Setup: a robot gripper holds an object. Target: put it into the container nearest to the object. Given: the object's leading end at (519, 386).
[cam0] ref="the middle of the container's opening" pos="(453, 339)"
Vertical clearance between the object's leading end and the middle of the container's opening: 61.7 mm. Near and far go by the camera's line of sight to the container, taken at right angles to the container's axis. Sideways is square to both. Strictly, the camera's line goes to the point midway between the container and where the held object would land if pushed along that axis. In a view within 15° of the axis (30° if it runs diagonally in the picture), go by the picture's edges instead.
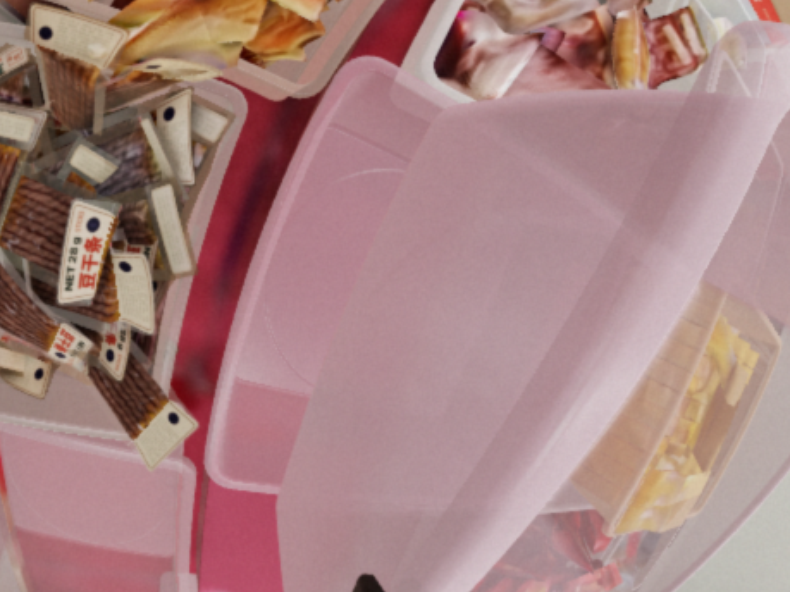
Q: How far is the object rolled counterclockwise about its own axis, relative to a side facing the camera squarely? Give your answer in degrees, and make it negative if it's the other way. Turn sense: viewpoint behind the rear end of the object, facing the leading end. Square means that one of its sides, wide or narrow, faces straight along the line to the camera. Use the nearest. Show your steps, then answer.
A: Across its leading end, its midline runs from (436, 512) to (623, 213)
Square to the camera, that would run from (376, 501) to (657, 266)
So it's rolled about 27° counterclockwise
So: 27
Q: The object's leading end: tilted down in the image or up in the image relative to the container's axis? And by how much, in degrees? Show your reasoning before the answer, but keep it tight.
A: Leading end at (519, 386)
50 mm back along its center line: (561, 438)
If it were straight, that would be at (571, 422)
The difference has a component of 17.9 px down in the image
At about 1.75 px/mm, that's 17.9 / 1.75 = 10.2 mm
Its rear end leans asin(10.2 / 50) = 12° that way, so its leading end points up in the image
So: up, 12 deg
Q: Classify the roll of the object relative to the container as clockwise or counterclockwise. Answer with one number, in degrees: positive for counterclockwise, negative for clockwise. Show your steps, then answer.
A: Across its leading end, its midline runs from (436, 512) to (623, 213)
Matched to the container, that would run from (430, 512) to (628, 218)
So it's rolled about 3° counterclockwise
So: 3
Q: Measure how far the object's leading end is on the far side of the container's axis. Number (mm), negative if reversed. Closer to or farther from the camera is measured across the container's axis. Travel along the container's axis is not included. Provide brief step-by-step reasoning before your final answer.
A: Leading end at (519, 386), container at (453, 339)
Gap along the axis ≈ 61.7 mm
Pushed straight in, it lands at (470, 353)
Its miss has a component of 21.8 px away from the camera
Scale that way ≈ 1.07 px/mm
Offset = 21.8 / 1.07 = 20.4 mm
So: 20.4
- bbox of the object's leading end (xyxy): [273, 95, 703, 509]
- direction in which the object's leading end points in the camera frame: [-0.41, -0.54, 0.73]
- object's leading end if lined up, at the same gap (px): (501, 372)
